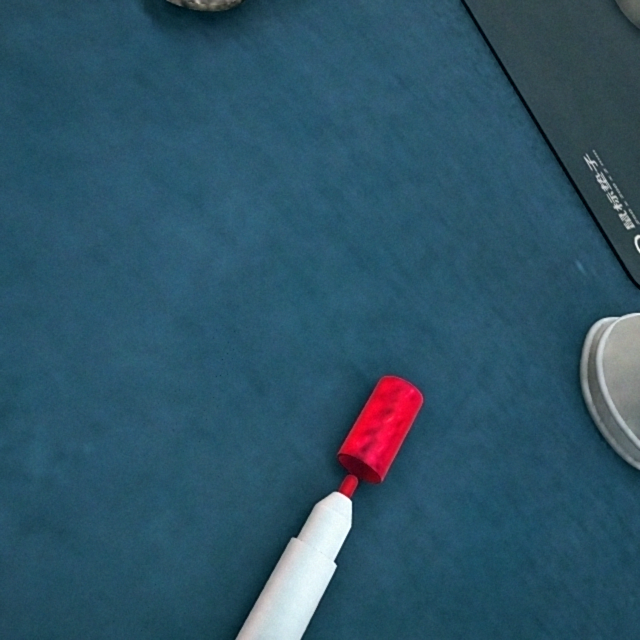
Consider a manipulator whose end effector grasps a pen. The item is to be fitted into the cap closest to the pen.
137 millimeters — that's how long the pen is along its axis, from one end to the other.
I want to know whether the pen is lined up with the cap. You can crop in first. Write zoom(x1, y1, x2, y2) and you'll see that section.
zoom(290, 440, 440, 590)
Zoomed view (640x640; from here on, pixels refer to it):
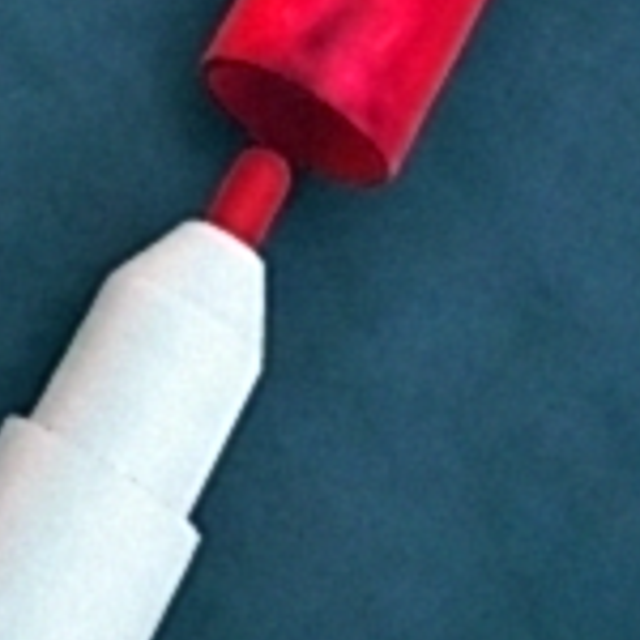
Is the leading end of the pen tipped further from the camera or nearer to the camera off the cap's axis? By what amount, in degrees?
1 degree nearer
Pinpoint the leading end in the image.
(271, 155)
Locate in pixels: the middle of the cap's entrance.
(292, 125)
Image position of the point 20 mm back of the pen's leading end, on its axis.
(133, 419)
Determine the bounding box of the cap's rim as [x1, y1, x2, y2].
[209, 68, 378, 181]
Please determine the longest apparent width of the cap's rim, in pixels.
195
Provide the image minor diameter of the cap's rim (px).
60
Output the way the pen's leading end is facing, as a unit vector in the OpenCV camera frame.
[0.49, -0.72, 0.49]
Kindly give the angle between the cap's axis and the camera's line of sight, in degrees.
72
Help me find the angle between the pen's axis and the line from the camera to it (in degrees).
74
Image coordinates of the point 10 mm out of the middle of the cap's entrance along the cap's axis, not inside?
(225, 249)
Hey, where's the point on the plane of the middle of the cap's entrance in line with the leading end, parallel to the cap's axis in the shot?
(290, 121)
